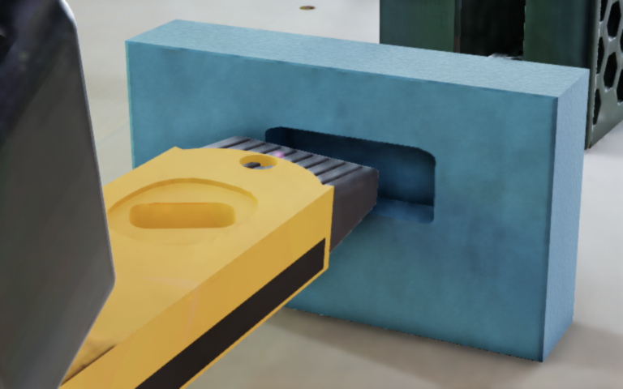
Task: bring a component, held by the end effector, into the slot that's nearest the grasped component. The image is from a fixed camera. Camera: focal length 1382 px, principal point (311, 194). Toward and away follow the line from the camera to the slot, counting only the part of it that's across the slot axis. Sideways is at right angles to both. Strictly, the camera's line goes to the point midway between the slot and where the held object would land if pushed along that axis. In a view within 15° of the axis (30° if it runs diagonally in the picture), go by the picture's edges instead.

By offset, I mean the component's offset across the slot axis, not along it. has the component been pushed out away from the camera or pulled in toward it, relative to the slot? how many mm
pushed out away from the camera, 9 mm

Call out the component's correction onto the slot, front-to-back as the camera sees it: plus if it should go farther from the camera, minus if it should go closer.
-9 mm

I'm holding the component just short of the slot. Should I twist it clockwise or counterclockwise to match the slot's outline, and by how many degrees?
Counterclockwise, 4 degrees.

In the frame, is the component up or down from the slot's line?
It's up from the line in the frame.

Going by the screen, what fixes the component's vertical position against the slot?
Bring it lower

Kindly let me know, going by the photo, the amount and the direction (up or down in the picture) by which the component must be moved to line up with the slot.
Down, 7 mm
